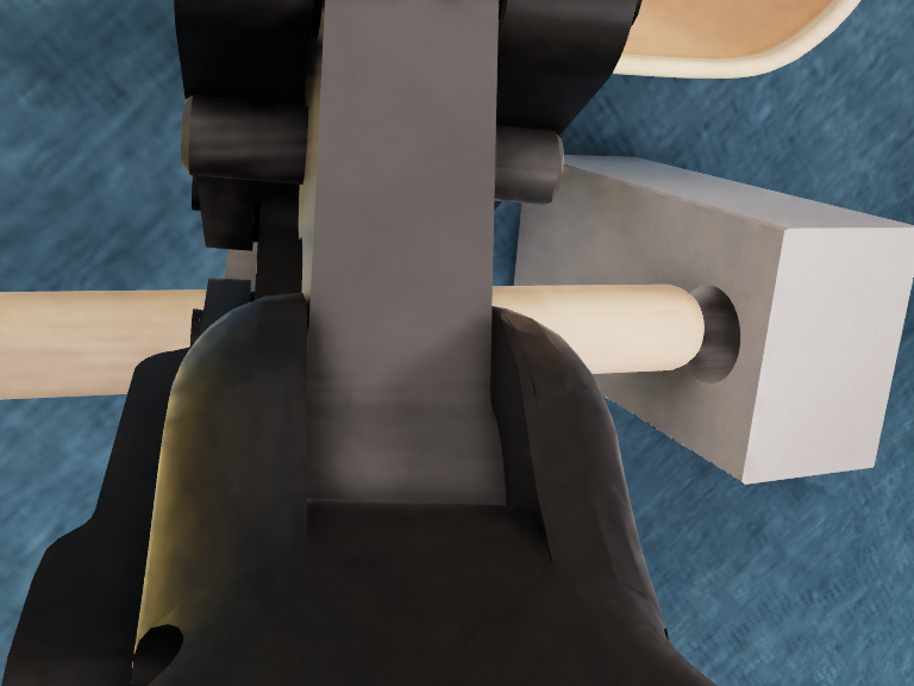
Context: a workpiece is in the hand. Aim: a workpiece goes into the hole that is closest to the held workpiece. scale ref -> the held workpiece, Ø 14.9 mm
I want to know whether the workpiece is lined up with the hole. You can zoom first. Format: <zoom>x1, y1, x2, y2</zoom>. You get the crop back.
<zoom>540, 220, 780, 460</zoom>
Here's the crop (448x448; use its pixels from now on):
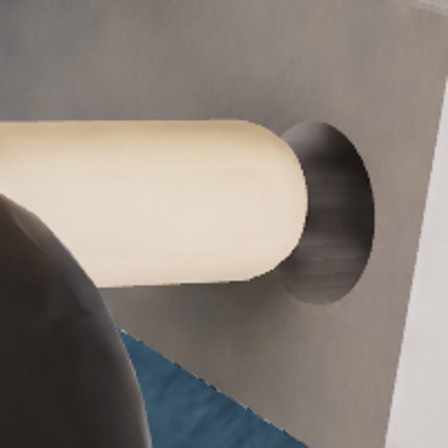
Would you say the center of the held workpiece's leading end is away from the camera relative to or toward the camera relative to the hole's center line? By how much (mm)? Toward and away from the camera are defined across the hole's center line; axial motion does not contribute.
0 mm
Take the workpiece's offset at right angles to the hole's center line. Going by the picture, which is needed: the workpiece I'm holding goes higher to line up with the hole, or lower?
lower
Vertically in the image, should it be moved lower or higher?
Lower
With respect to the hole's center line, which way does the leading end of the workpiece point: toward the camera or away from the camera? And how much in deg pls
Toward, 2°
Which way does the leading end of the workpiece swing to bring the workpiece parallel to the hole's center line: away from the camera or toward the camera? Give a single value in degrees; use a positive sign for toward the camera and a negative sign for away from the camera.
-2
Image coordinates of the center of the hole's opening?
(313, 213)
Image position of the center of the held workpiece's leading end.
(281, 199)
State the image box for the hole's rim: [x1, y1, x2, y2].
[257, 121, 374, 305]
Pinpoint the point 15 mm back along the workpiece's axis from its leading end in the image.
(144, 202)
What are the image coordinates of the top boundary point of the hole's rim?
(308, 120)
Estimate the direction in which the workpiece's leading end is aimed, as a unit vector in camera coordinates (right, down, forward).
[0.92, -0.03, 0.39]
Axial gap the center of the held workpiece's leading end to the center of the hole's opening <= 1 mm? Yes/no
No
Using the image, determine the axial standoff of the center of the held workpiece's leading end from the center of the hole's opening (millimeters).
3 mm
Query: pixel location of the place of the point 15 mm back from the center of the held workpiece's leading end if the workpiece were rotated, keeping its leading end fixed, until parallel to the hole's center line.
(147, 206)
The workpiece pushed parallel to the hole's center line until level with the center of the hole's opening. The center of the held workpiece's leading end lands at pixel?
(310, 197)
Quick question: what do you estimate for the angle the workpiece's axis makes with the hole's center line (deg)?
2°
